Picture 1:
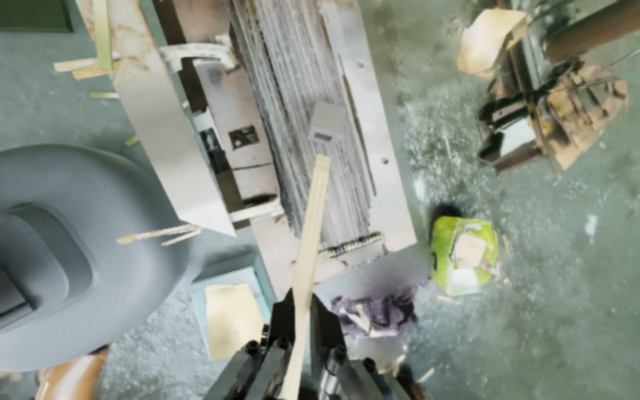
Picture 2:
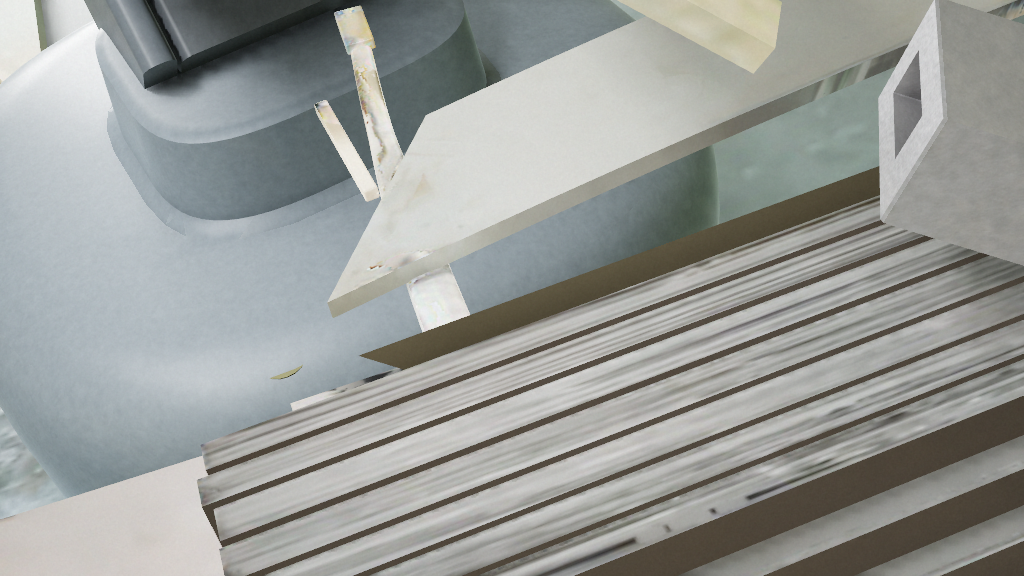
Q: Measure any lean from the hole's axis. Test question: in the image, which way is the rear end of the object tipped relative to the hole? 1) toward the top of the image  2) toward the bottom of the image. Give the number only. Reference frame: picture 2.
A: 1

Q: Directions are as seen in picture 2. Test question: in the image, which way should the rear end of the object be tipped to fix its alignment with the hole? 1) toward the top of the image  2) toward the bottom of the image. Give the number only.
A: 2

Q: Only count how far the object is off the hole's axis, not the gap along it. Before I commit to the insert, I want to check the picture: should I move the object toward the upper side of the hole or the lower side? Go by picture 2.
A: Move it toward the lower side in the picture.

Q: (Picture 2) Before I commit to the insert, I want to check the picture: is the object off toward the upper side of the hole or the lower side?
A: It's off toward the upper side in the picture.

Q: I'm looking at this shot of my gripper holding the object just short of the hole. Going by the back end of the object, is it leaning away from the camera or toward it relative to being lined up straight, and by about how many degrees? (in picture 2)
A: Toward the camera, 5°

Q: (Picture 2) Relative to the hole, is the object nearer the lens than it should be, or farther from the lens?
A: Nearer

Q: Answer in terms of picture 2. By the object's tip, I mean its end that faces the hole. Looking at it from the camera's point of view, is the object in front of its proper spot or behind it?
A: front
